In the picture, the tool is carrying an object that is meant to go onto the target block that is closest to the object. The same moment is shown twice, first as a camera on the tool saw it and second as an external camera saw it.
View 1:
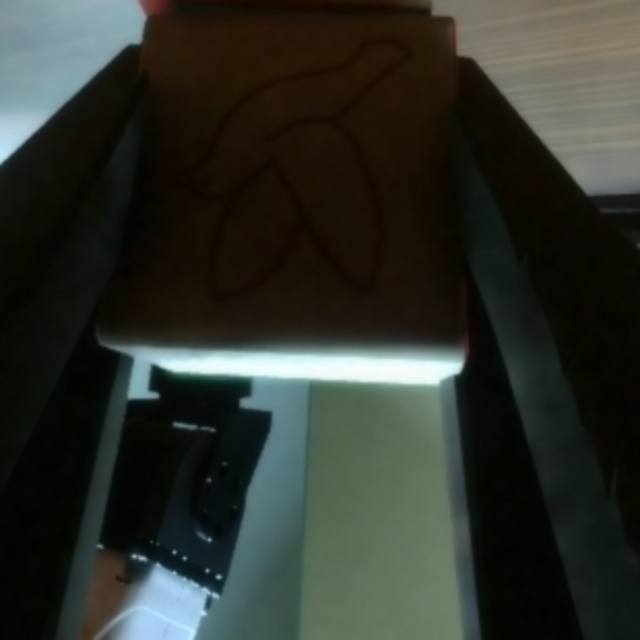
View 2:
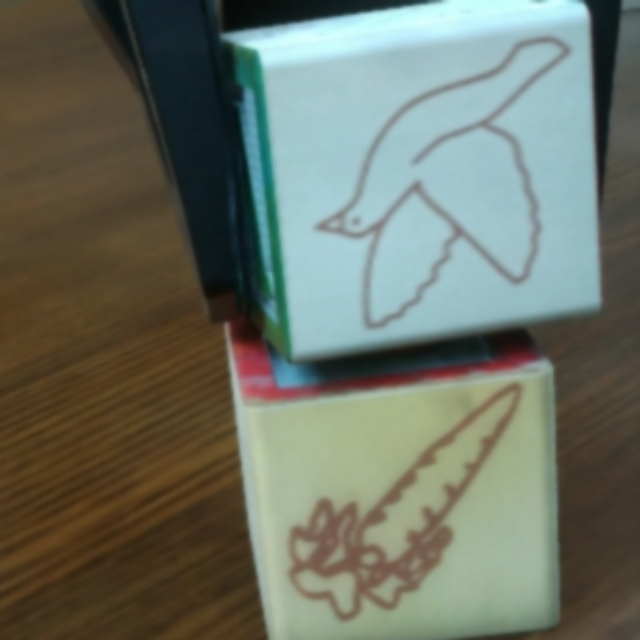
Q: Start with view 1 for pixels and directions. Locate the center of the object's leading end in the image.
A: (312, 62)
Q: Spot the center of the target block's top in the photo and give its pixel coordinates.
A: (285, 42)
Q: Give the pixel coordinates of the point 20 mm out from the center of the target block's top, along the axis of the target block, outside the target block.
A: (271, 234)
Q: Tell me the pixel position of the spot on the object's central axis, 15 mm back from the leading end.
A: (304, 204)
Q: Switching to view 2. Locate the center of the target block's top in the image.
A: (374, 333)
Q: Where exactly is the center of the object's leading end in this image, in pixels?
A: (403, 310)
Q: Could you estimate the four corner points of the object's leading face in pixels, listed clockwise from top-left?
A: (234, 301), (497, 260), (605, 320), (290, 370)
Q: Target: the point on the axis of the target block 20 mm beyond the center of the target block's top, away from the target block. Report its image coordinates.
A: (360, 146)
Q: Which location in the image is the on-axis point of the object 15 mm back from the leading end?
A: (392, 166)
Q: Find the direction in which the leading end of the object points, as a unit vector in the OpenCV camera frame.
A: [0.13, 0.95, 0.29]
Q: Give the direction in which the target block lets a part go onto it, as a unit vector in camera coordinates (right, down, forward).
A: [0.14, 0.91, 0.39]
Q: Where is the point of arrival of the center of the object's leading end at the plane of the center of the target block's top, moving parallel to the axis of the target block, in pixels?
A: (405, 329)
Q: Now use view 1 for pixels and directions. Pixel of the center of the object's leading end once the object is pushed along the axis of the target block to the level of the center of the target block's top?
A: (313, 43)
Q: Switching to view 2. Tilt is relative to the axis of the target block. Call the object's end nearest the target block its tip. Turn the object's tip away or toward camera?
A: away
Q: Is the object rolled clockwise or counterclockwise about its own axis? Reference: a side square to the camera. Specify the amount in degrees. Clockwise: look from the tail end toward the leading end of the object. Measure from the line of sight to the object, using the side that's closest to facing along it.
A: 15° counterclockwise
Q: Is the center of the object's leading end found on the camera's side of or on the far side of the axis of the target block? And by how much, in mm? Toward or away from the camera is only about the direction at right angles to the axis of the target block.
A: 1 mm to the far side
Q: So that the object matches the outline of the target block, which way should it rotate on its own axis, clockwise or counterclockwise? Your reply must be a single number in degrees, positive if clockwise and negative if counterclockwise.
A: 6
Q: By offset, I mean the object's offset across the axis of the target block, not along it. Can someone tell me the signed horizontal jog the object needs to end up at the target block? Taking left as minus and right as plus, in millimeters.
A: -3 mm
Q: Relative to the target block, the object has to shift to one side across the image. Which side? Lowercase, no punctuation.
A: left
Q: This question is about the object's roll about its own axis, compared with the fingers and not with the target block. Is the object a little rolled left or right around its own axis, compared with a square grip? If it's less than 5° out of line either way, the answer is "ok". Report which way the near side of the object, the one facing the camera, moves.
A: right
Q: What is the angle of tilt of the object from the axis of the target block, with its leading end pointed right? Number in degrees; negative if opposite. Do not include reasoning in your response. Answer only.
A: 1
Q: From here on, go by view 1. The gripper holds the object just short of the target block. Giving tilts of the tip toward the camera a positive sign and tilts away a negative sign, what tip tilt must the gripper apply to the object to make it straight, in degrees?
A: +6°
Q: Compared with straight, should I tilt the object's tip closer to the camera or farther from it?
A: Closer to the camera.
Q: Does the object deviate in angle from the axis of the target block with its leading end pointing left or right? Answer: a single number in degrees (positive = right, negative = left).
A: 0
